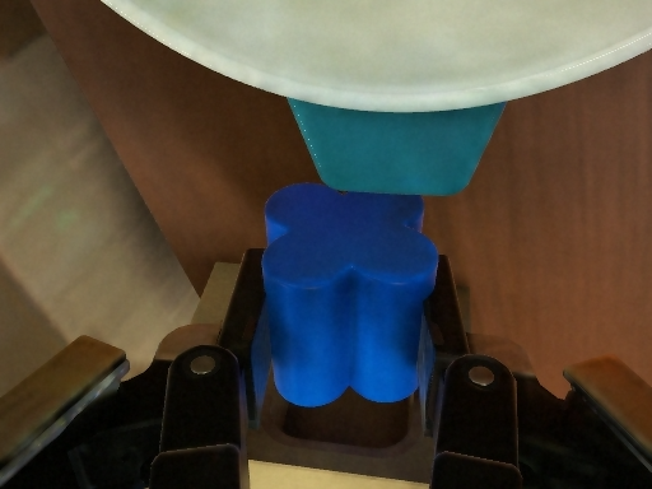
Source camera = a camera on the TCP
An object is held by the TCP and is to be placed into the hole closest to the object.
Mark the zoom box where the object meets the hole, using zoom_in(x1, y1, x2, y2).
zoom_in(210, 169, 530, 489)
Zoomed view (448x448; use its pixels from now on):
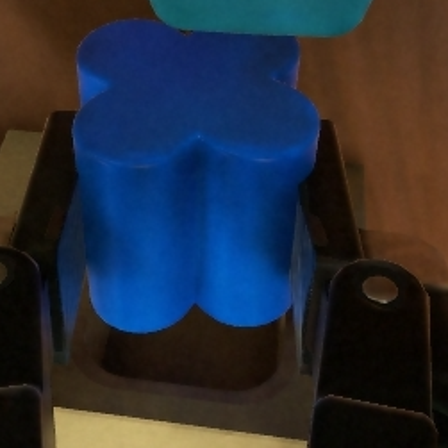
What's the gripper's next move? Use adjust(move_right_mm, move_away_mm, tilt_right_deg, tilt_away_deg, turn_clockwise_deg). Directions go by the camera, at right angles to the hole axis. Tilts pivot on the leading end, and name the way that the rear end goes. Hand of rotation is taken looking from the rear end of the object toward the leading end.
adjust(0.2, -0.4, 0, 0, 12)
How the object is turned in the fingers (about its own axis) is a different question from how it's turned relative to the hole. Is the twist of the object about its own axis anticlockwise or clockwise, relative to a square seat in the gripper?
Anticlockwise
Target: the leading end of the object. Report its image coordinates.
(189, 250)
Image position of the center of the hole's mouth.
(189, 301)
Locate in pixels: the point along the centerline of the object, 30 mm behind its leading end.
(191, 128)
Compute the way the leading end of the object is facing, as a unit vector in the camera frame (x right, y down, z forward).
[0.01, 0.76, 0.65]
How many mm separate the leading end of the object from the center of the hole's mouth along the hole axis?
15 mm
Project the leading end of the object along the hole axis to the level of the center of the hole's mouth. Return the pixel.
(188, 299)
